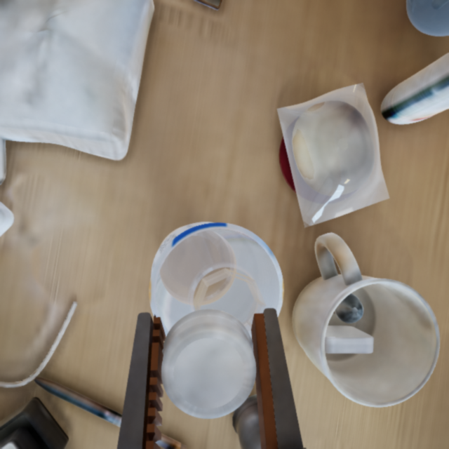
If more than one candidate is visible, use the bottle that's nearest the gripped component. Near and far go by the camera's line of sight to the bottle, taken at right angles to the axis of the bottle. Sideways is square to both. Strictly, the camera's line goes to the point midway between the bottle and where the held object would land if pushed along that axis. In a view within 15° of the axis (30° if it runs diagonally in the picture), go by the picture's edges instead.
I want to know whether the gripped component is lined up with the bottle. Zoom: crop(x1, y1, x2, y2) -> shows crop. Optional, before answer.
crop(70, 189, 330, 449)
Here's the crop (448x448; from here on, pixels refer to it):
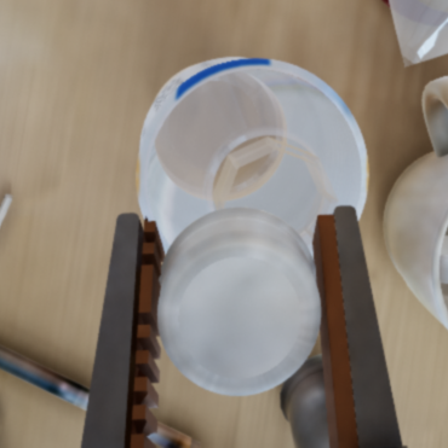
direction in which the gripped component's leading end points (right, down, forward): [-0.06, 0.00, 1.00]
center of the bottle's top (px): (277,204)
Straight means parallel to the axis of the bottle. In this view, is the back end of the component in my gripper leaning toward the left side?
Yes
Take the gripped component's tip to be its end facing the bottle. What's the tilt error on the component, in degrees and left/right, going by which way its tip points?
5° right
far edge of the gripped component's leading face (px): (274,354)
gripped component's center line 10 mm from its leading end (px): (239,303)
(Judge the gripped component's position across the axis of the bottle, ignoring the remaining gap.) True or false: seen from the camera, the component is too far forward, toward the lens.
False
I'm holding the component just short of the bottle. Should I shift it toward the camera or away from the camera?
I should shift it toward the camera.
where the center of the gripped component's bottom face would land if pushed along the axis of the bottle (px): (236,278)
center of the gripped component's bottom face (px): (238,285)
